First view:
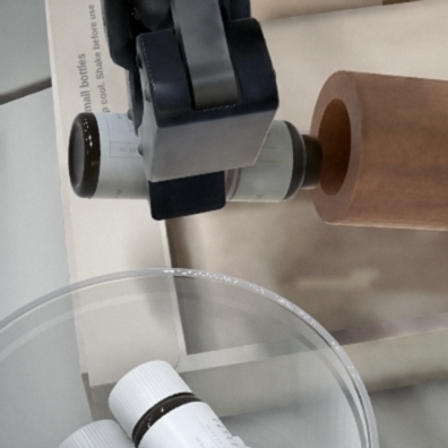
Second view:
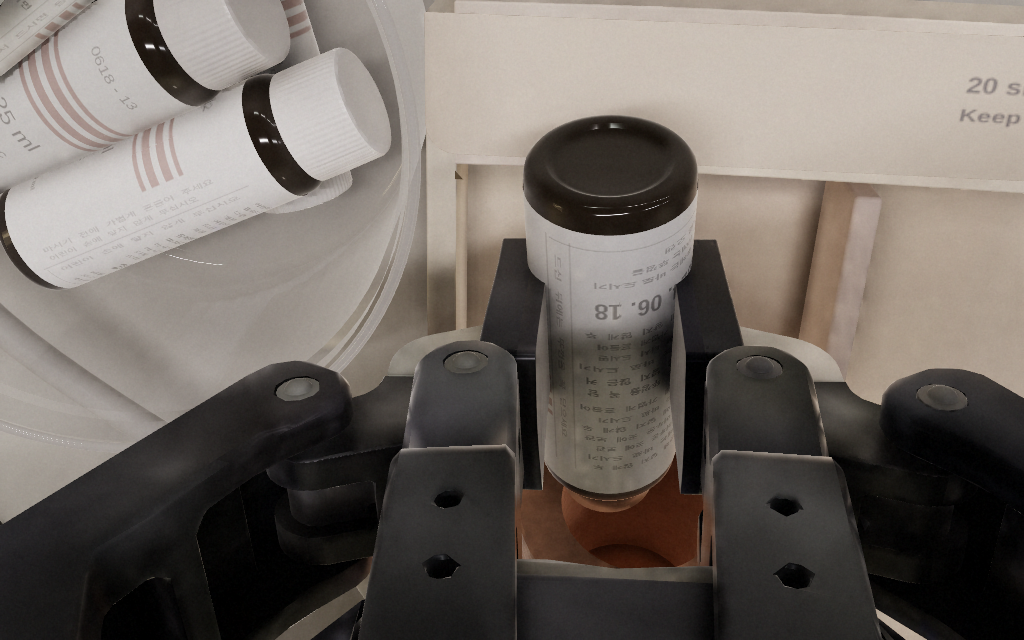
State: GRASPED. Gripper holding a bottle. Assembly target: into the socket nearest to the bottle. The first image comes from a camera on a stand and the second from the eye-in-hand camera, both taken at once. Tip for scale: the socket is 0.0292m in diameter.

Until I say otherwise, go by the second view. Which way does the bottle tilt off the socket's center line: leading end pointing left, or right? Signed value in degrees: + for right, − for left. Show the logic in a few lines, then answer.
Leading end at [607, 475]
50 mm back along its center line: [609, 269]
If it were straight, that would be at [629, 268]
The difference has a component of 19.5 px left
At about 6.8 px/mm, that's 19.5 / 6.8 = 2.9 mm
Its back end leans asin(2.9 / 50) = 3° that way, so its leading end points right
Final answer: 3

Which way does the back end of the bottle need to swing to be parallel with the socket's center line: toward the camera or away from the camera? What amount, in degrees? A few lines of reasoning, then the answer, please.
Leading end at [607, 475]
50 mm back along its center line: [609, 269]
If it were straight, that would be at [629, 268]
The difference has a component of 2.6 px toward the camera
At about 4.44 px/mm, that's 2.6 / 4.44 = 0.6 mm
Its back end leans asin(0.6 / 50) = 1° that way, so its leading end points away from the camera
Final answer: Away, 1 degree

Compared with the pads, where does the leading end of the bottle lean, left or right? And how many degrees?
0 degrees

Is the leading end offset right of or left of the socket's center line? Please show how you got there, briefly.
Leading end at [607, 475], socket at [639, 503]
Gap along the axis ≈ 7.8 mm
Pushed straight in, it lands at [604, 501]
Its miss has a component of 34.8 px left
Scale that way ≈ 5.38 px/mm
Offset = 34.8 / 5.38 = 6.5 mm
Final answer: Left
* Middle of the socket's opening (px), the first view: [333, 147]
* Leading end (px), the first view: [312, 161]
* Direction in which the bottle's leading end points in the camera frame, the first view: [0.91, 0.00, 0.41]
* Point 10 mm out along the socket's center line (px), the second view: [644, 470]
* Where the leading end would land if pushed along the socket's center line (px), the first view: [337, 163]

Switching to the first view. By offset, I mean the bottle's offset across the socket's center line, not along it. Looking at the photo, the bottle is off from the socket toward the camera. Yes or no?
Yes

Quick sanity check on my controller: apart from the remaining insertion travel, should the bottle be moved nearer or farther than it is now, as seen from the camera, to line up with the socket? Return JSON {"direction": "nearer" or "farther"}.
{"direction": "farther"}
